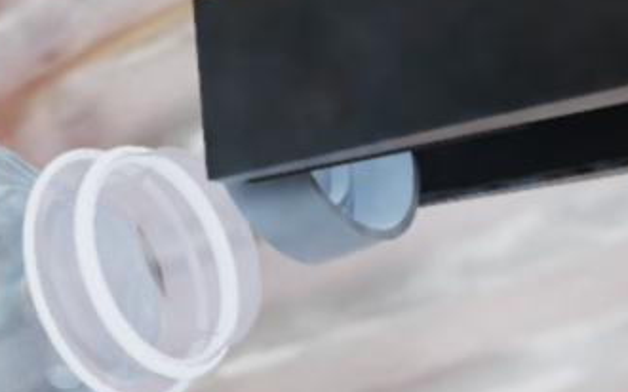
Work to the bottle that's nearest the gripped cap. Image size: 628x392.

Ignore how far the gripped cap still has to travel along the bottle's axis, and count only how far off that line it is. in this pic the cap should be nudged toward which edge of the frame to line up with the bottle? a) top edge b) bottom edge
b
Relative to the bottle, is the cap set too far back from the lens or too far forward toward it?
Too far back from the lens, 1.9 mm.
